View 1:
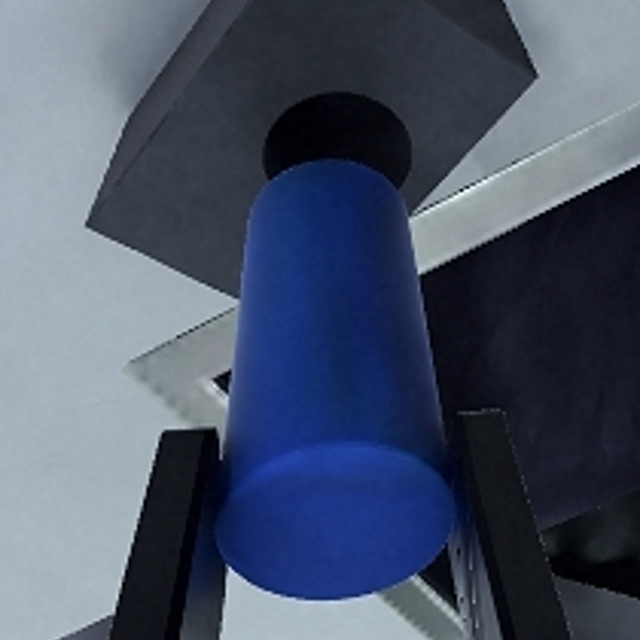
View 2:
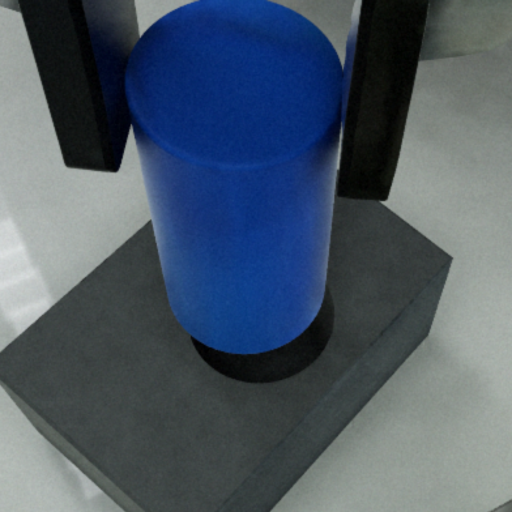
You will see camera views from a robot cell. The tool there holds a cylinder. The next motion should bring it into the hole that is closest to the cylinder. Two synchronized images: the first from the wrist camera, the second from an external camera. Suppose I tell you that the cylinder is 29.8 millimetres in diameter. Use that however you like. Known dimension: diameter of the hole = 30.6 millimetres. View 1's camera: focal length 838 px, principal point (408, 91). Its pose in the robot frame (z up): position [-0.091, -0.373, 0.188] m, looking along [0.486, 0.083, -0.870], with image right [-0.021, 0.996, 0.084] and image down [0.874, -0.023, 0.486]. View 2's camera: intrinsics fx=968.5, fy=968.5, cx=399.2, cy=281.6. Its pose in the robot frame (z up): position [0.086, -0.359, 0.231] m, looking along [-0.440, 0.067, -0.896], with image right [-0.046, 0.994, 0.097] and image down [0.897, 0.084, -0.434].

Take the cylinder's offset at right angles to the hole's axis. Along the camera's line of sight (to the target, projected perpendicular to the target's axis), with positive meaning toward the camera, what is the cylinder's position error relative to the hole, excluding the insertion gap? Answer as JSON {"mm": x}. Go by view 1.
{"mm": -2.4}

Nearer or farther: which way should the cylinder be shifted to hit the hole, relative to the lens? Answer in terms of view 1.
Nearer

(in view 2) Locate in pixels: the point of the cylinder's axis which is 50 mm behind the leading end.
(240, 124)

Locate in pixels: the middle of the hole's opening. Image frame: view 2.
(261, 314)

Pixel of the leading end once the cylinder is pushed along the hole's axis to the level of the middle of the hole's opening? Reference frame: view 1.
(328, 167)

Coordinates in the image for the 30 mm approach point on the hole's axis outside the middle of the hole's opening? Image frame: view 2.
(256, 247)

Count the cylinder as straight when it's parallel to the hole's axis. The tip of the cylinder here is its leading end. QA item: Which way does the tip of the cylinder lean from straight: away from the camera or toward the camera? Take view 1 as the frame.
The tip leans 2° away from the camera.

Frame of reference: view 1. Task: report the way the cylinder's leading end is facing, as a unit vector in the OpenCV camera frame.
[-0.10, -0.46, 0.88]

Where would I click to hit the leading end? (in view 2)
(246, 283)

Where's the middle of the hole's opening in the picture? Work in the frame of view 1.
(337, 157)

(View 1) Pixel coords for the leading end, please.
(328, 226)

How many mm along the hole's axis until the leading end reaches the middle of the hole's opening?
19.2 mm

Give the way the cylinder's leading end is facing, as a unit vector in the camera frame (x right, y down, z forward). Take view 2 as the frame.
[-0.12, 0.46, 0.88]

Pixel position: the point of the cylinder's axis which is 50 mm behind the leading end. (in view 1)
(336, 452)

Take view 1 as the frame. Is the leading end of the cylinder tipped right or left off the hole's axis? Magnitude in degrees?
left, 1°

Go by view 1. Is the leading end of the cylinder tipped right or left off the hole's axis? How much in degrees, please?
left, 1°

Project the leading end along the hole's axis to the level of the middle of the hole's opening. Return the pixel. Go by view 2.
(250, 323)
